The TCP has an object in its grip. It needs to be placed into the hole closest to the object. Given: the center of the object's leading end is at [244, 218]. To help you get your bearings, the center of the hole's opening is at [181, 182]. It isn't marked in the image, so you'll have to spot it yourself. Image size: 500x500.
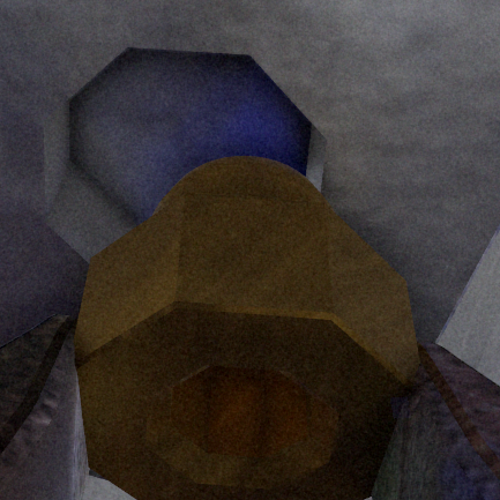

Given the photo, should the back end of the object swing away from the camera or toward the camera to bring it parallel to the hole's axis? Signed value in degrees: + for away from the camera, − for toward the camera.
-11.3

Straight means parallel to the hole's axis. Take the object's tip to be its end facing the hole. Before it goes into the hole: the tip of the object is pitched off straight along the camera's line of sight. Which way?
Toward the lens

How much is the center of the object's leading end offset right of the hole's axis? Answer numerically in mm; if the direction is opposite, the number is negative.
5.6

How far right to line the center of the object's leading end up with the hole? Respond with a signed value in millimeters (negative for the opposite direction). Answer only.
-5.6

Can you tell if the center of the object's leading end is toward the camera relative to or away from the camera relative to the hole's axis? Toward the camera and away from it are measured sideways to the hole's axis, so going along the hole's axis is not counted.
away

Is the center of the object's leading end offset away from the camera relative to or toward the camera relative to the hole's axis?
away
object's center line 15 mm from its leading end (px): [241, 351]
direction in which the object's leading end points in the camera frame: [0.08, -0.60, 0.79]
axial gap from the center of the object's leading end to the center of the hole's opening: 2.4 mm
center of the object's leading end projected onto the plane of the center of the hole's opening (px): [244, 205]
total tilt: 11.3 degrees
